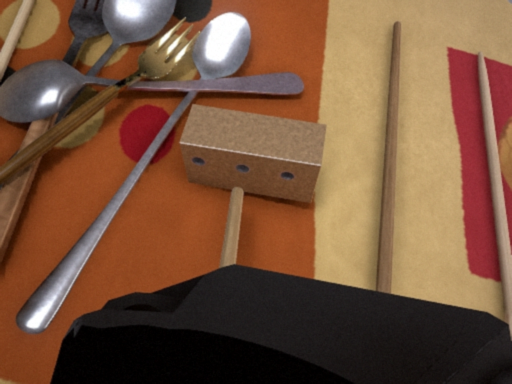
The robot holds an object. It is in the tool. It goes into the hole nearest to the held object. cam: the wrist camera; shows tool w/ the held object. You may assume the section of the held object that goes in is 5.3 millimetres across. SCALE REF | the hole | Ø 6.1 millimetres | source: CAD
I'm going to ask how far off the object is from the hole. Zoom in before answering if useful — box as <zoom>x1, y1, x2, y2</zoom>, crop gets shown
<zoom>180, 130, 320, 270</zoom>
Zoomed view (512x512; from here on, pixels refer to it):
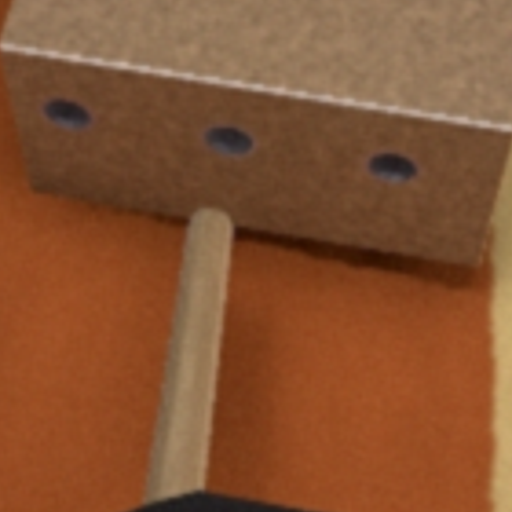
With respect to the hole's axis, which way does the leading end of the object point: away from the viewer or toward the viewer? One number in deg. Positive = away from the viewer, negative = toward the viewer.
17
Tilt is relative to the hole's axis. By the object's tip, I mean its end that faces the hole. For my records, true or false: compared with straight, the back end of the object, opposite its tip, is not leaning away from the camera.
True
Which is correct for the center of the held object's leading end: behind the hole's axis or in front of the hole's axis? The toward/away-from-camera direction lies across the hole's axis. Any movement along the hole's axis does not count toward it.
in front
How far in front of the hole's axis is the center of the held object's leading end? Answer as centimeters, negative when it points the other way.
0.47
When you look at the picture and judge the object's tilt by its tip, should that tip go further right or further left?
The tip should go further right.
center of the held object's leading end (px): (211, 220)
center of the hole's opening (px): (228, 140)
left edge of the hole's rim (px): (204, 135)
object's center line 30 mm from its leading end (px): (184, 419)
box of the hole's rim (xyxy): [204, 126, 252, 154]
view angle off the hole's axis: 58°
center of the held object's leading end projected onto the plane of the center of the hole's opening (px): (235, 121)
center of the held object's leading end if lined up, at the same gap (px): (205, 238)
